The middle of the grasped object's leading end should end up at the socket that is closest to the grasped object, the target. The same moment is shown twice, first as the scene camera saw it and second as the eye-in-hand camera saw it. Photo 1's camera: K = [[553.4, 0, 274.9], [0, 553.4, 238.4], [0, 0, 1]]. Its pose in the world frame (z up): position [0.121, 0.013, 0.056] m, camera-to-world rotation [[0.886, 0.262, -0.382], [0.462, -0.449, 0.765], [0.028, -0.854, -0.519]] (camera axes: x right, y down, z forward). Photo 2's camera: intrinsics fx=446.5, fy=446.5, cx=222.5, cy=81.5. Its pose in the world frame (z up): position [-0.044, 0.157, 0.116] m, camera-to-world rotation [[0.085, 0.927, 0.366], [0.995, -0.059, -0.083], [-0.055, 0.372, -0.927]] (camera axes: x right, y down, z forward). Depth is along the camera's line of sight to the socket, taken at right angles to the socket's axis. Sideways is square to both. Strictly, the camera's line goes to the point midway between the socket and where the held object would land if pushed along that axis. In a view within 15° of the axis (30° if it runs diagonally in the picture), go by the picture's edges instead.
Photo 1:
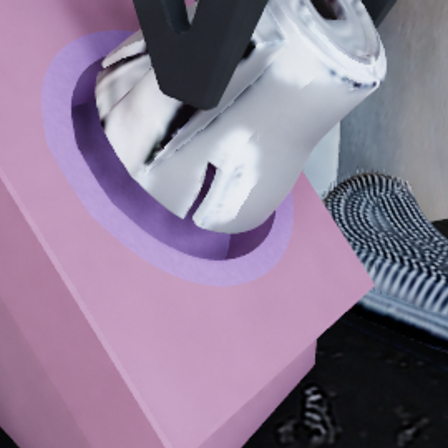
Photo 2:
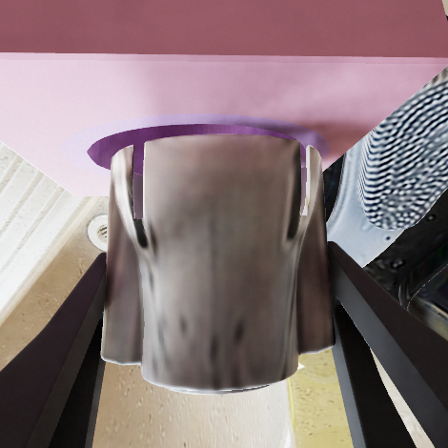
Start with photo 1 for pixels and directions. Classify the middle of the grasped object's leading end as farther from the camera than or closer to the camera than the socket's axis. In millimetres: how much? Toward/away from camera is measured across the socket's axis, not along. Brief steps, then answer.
Photo 1: leading end at [197, 135], socket at [188, 151]
Photo 2: leading end at [217, 161], socket at [198, 159]
Let g be the gap along the axis, d the offset away from photo 1's camera, and s the offset downward in photo 1
s ≈ -1.3 mm
In photo 1 it looks 5.4 mm out along the axis: 0.76 g + 0.66 d = 5.4
In photo 2 it looks 5.7 mm across the axis (right is positive): 0.95 d + 0.32 s = 5.7
Solving: g = 1.5 mm, d = 6.4 mm
So: Farther, 6.4 mm
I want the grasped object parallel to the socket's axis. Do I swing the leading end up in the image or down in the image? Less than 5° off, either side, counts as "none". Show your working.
Leading end at [197, 135]
50 mm back along its center line: [315, 23]
If it were straight, that would be at [311, 20]
The difference has a component of 4.9 px down in the image
At about 4.27 px/mm, that's 4.9 / 4.27 = 1.1 mm
Its back end leans asin(1.1 / 50) = 1° that way, so its leading end points up in the image
So: none
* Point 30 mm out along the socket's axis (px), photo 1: [250, 89]
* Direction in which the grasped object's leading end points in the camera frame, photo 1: [-0.66, 0.42, 0.62]
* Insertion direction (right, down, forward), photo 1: [-0.64, 0.43, 0.64]
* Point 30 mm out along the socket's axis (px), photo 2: [198, 260]
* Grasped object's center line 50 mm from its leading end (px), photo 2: [223, 346]
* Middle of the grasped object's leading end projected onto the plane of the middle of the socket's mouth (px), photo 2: [217, 156]
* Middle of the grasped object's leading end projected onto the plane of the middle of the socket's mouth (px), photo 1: [194, 137]
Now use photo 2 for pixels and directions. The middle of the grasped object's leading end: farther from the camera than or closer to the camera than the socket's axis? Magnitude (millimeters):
Closer, 3.2 mm
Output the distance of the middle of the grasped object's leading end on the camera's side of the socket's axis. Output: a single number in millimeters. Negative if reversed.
3.2
